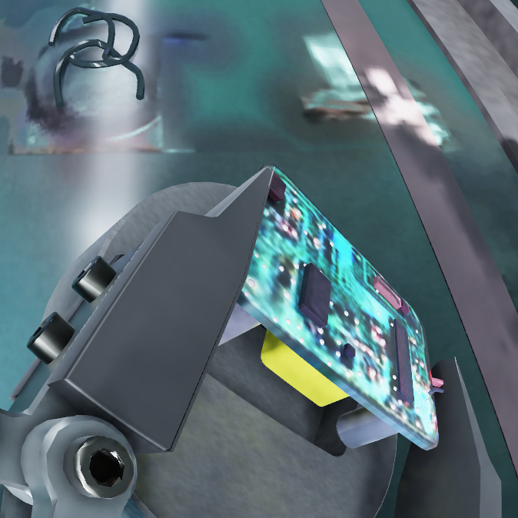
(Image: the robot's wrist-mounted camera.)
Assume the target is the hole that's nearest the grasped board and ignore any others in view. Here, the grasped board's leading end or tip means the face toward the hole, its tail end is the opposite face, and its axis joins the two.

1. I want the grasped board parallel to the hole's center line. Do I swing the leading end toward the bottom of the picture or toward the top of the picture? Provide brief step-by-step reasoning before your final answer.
Leading end at x=285, y=353
20 mm back along its center line: x=357, y=317
If it were straight, that would be at x=356, y=325
The difference has a component of 7.5 px toward the top of the picture
At about 4.82 px/mm, that's 7.5 / 4.82 = 1.6 mm
Its tail end leans asin(1.6 / 20) = 5° that way, so its leading end points toward the bottom of the picture
Final answer: Up

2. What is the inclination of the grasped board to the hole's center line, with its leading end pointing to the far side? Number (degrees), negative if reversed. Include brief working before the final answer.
Leading end at x=285, y=353
20 mm back along its center line: x=357, y=317
If it were straight, that would be at x=356, y=325
The difference has a component of 4.8 px to the far side
At about 2.54 px/mm, that's 4.8 / 2.54 = 1.9 mm
Its tail end leans asin(1.9 / 20) = 5° that way, so its leading end points to the near side
Final answer: -5

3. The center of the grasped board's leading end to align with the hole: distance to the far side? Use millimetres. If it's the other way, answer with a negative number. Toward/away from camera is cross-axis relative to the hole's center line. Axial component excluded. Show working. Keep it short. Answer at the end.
Leading end at x=285, y=353, hole at x=281, y=365
Gap along the axis ≈ 7.9 mm
Pushed straight in, it lands at x=261, y=361
Its miss has a component of 18.2 px to the near side
Scale that way ≈ 2.8 px/mm
Offset = 18.2 / 2.8 = 6.5 mm
Final answer: 6.5
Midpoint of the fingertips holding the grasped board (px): x=366, y=273
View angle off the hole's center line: 49°
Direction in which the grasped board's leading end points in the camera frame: [-0.76, 0.56, 0.33]
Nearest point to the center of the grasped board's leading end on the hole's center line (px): x=305, y=356
